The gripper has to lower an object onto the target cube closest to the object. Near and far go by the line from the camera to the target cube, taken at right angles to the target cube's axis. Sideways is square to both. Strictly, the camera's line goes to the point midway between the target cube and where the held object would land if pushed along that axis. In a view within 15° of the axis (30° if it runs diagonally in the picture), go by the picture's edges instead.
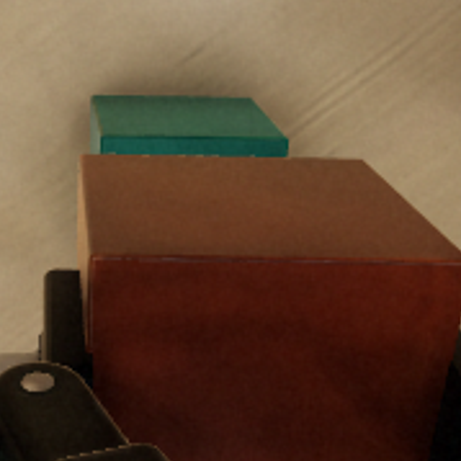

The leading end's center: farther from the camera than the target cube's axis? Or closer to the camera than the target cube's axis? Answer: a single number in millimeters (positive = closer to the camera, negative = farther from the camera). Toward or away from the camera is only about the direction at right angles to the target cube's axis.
10.4

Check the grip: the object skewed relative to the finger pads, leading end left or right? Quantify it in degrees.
0°

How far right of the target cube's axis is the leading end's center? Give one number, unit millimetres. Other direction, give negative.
-0.7

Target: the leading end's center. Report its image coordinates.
(210, 287)

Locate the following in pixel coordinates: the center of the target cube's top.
(189, 227)

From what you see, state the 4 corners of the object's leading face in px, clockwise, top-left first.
(79, 152), (364, 157), (325, 407), (72, 404)

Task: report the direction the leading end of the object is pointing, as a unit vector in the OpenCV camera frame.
[-0.01, -0.43, 0.90]

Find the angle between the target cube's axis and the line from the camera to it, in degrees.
21

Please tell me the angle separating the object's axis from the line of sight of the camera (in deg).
25

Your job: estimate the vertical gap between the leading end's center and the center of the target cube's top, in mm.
58.9

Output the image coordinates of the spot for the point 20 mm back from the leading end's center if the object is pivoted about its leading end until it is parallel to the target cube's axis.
(228, 335)

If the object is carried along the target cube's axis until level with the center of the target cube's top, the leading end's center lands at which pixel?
(172, 190)
